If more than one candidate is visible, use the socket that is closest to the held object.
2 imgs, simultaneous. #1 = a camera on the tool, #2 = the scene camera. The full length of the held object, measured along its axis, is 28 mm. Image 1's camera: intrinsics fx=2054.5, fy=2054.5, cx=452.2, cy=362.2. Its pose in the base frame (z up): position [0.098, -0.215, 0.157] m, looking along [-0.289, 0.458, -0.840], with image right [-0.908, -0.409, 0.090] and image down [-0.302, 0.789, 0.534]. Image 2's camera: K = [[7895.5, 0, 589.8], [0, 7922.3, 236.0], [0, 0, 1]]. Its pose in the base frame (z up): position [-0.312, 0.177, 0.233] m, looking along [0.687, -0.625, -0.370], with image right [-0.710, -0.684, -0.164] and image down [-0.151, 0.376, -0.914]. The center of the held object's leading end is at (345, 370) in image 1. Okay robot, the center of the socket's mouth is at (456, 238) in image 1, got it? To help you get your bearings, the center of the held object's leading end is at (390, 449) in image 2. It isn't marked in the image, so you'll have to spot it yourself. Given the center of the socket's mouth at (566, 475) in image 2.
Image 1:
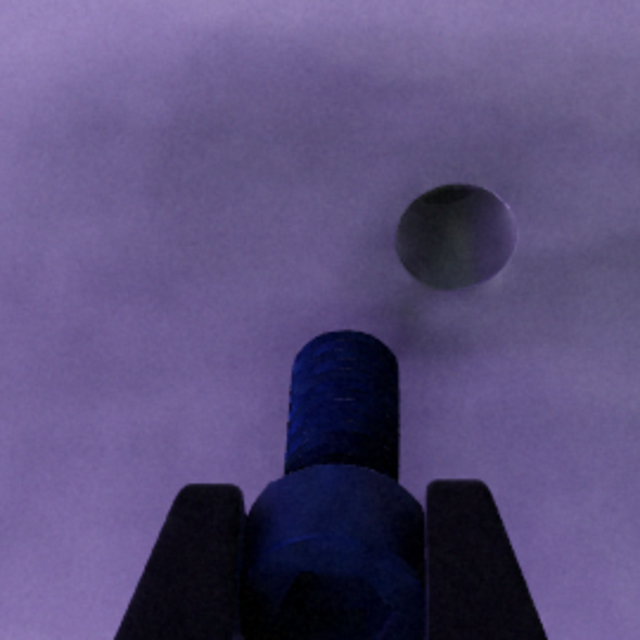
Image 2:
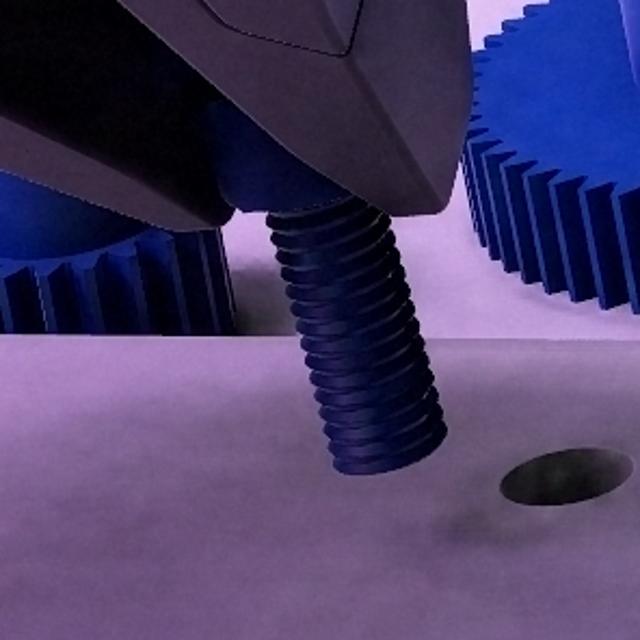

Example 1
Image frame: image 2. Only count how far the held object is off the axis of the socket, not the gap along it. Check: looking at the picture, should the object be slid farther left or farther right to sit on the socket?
Farther right
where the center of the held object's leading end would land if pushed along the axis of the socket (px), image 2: (405, 526)
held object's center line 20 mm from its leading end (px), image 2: (317, 177)
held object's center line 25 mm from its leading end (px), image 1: (334, 577)
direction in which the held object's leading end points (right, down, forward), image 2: [0.23, 0.91, 0.34]
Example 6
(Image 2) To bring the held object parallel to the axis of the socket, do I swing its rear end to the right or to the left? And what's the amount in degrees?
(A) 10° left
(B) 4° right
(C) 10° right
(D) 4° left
B
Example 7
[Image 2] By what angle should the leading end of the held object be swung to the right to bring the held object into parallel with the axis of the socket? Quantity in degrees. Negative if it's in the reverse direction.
-4
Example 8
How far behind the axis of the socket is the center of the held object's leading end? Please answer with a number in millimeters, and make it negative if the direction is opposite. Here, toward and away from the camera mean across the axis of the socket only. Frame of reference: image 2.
-3.4
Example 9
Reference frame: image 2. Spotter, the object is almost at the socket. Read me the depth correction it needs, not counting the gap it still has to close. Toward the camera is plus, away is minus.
-3.4 mm
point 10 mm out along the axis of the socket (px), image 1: (469, 305)
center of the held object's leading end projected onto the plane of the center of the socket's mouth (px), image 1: (342, 331)
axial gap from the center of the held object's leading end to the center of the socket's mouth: 5.7 mm
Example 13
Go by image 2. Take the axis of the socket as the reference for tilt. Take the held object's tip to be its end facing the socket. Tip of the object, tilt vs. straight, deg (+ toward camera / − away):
2°
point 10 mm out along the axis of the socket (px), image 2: (542, 341)
